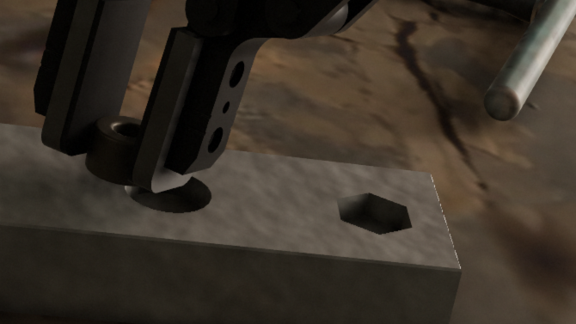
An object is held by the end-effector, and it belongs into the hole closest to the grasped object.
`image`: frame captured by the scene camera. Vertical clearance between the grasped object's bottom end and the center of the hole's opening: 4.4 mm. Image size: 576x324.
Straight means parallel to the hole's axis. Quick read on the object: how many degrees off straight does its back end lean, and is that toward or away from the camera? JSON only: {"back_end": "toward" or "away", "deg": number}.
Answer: {"back_end": "away", "deg": 5}
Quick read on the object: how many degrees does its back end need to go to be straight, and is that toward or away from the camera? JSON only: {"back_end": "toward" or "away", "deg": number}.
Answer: {"back_end": "toward", "deg": 5}
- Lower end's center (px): (120,171)
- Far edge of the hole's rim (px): (171,170)
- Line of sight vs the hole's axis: 61 deg
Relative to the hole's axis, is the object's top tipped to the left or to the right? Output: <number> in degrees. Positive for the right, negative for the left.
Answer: 4
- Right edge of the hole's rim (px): (211,197)
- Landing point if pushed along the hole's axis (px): (118,187)
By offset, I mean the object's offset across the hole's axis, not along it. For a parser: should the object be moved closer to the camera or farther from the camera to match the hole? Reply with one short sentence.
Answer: It should be moved farther from the camera.
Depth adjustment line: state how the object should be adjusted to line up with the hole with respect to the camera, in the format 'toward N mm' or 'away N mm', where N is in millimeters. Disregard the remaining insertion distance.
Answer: away 2.1 mm
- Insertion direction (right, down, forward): [-0.21, 0.89, 0.42]
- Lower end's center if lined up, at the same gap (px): (171,174)
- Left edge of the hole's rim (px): (124,184)
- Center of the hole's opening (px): (168,190)
